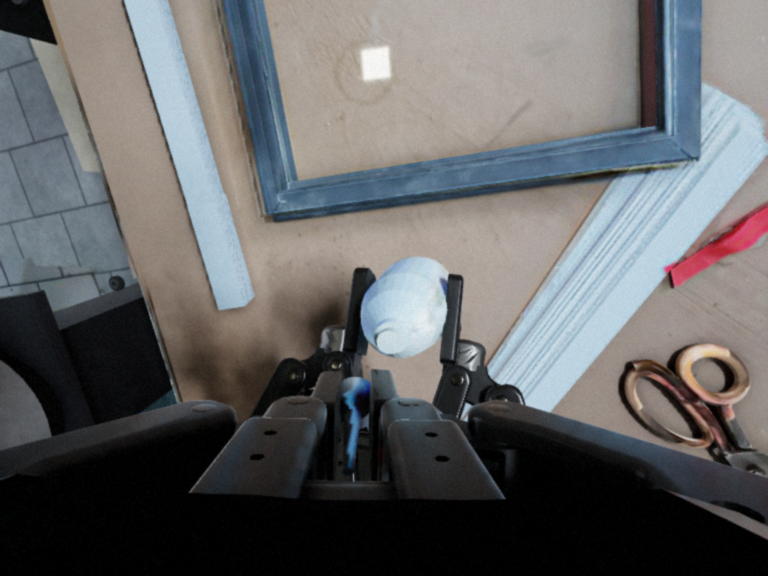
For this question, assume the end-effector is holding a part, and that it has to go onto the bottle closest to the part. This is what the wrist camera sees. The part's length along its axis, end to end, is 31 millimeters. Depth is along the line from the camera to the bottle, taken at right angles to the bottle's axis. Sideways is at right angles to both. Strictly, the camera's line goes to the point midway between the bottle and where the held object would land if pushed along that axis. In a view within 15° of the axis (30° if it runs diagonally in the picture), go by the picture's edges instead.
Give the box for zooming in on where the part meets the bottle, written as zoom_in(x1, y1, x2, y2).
zoom_in(230, 310, 430, 510)
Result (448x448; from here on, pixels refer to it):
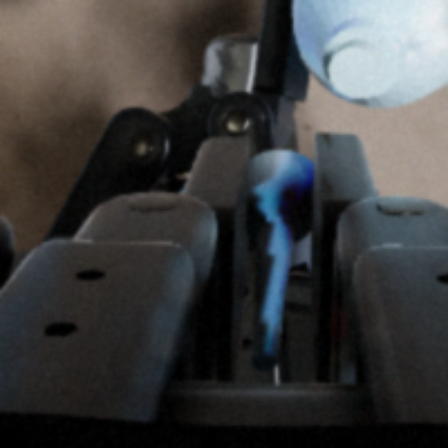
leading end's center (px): (280, 187)
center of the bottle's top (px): (355, 73)
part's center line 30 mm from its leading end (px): (263, 349)
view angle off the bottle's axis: 25°
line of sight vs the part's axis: 38°
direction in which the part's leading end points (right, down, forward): [0.01, -0.41, 0.91]
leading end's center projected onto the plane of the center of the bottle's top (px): (320, 114)

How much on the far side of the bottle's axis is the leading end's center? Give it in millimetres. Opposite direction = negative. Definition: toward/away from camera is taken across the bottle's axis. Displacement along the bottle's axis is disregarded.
9.7

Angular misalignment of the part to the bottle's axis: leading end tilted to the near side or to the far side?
near side

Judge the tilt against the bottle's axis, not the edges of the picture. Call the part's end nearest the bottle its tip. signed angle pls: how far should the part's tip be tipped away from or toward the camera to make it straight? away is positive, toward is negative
+3°

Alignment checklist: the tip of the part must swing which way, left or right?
right

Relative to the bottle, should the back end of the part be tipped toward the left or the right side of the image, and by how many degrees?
Toward the left side, 14 degrees
